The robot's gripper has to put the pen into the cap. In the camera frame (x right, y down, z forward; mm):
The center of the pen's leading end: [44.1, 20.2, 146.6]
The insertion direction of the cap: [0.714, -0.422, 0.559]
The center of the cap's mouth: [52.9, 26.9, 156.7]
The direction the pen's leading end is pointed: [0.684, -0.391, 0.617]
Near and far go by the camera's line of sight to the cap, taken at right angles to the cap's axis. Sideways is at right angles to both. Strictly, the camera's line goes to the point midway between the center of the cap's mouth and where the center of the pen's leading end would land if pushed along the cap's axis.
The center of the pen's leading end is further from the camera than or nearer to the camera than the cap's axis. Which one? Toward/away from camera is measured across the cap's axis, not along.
Nearer
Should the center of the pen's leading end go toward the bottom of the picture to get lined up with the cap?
Yes
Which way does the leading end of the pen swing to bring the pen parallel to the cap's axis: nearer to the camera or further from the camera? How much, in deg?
Nearer, 4°
